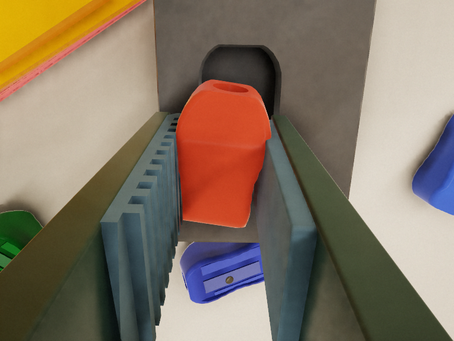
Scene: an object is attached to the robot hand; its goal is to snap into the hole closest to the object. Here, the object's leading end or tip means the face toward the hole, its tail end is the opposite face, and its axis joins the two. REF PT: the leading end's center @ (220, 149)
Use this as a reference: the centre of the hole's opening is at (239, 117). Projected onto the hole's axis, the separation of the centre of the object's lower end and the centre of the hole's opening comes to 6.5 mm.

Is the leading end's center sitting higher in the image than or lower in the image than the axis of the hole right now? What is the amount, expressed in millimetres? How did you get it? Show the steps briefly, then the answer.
Leading end at (220, 149), hole at (239, 117)
Gap along the axis ≈ 6.5 mm
Pushed straight in, it lands at (221, 143)
Its miss has a component of 25.9 px toward the bottom of the picture
Scale that way ≈ 3.58 px/mm
Offset = 25.9 / 3.58 = 7.2 mm
=> Lower, 7.2 mm
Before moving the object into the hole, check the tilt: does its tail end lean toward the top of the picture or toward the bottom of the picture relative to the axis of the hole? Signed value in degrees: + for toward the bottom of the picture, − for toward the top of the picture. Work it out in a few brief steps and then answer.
Leading end at (220, 149)
10 mm back along its center line: (218, 164)
If it were straight, that would be at (219, 159)
The difference has a component of 5.2 px toward the bottom of the picture
At about 4.14 px/mm, that's 5.2 / 4.14 = 1.3 mm
Its tail end leans asin(1.3 / 10) = 7° that way, so its leading end points toward the top of the picture
=> 7
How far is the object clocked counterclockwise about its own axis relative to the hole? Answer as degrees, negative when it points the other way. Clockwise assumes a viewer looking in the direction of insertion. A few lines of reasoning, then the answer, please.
Across its leading end, its midline runs from (183, 143) to (257, 154)
Matched to the hole, that would run from (183, 148) to (257, 149)
So it's rolled about 8° clockwise
=> -8
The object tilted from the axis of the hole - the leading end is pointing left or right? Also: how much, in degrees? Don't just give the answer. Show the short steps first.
Leading end at (220, 149)
10 mm back along its center line: (218, 164)
If it were straight, that would be at (219, 159)
The difference has a component of 1.2 px left
At about 4.3 px/mm, that's 1.2 / 4.3 = 0.3 mm
Its tail end leans asin(0.3 / 10) = 2° that way, so its leading end points right
=> Right, 2°
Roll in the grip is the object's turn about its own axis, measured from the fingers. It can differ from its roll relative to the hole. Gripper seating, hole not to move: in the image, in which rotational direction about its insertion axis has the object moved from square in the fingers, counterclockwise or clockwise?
Clockwise
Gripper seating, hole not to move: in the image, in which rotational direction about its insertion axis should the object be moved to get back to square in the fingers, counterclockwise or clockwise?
Counterclockwise
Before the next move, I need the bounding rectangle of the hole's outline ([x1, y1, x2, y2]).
[198, 44, 281, 181]
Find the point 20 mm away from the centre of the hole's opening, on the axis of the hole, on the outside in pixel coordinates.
(242, 131)
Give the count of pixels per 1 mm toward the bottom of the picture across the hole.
3.7
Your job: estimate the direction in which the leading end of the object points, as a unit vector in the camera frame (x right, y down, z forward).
[0.03, -0.42, 0.91]
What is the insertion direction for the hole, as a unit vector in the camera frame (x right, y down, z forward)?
[0.00, -0.31, 0.95]
